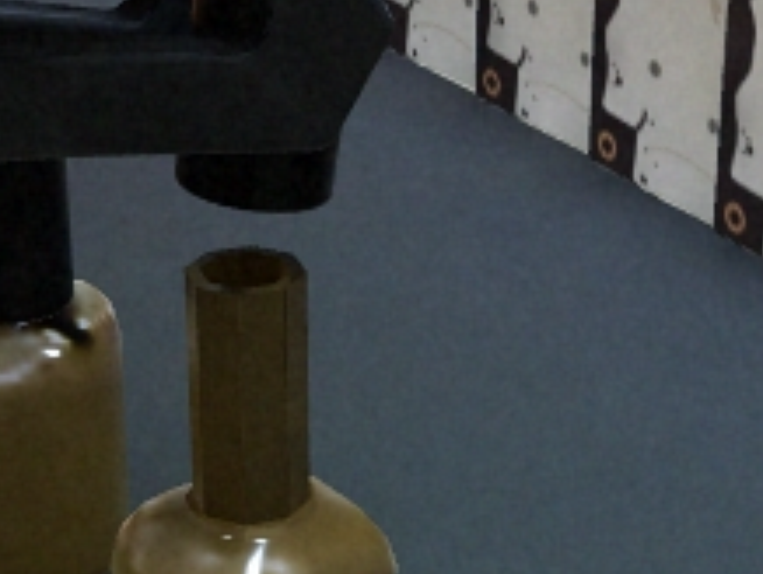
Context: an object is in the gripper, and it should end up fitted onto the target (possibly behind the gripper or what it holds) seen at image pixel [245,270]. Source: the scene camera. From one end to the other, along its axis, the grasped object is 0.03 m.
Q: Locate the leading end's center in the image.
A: [253, 190]
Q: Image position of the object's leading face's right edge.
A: [332, 199]
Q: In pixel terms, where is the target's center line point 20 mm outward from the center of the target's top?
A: [239, 75]
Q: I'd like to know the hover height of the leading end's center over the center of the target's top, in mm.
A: 5.7 mm
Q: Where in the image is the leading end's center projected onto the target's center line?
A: [243, 215]
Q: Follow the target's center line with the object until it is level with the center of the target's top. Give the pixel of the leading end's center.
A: [254, 243]
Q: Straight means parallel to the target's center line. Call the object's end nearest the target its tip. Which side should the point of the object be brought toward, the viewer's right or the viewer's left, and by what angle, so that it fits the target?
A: The viewer's right, 8°
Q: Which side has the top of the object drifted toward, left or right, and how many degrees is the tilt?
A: Right, 8°
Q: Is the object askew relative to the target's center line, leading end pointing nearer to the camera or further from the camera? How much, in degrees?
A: Nearer, 5°
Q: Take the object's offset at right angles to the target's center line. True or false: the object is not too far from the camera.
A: False
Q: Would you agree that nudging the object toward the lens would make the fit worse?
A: No
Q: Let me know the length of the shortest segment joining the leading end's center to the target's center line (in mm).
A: 6.5 mm
